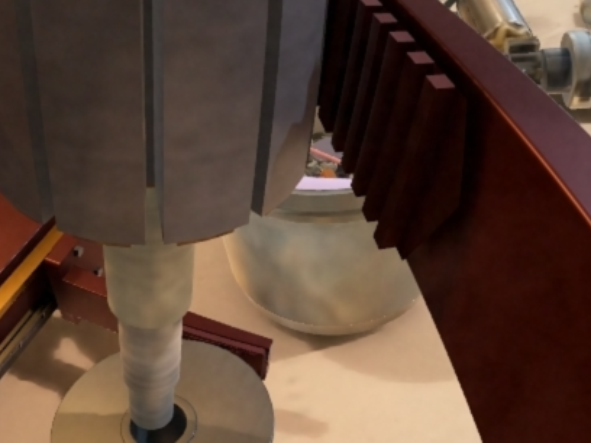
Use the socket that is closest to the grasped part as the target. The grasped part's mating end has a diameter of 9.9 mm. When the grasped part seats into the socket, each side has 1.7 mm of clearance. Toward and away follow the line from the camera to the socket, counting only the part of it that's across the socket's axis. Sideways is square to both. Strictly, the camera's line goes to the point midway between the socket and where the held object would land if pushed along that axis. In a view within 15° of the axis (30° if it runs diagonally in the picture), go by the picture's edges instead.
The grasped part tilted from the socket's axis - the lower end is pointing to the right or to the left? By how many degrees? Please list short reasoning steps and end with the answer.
Lower end at [151, 413]
50 mm back along its center line: [149, 278]
If it were straight, that would be at [89, 282]
The difference has a component of 55.7 px to the right
At about 5.74 px/mm, that's 55.7 / 5.74 = 9.7 mm
Its tail end leans asin(9.7 / 50) = 11° that way, so its lower end points to the left
Final answer: Left, 11 degrees
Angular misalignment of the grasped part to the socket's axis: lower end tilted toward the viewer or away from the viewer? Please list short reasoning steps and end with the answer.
Lower end at [151, 413]
50 mm back along its center line: [149, 278]
If it were straight, that would be at [89, 282]
The difference has a component of 15.2 px toward the viewer
At about 3.97 px/mm, that's 15.2 / 3.97 = 3.8 mm
Its tail end leans asin(3.8 / 50) = 4° that way, so its lower end points away from the viewer
Final answer: Away
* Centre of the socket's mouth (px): [158, 423]
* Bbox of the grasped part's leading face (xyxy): [130, 397, 172, 431]
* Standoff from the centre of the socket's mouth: 5.7 mm
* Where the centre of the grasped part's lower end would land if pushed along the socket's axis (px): [156, 424]
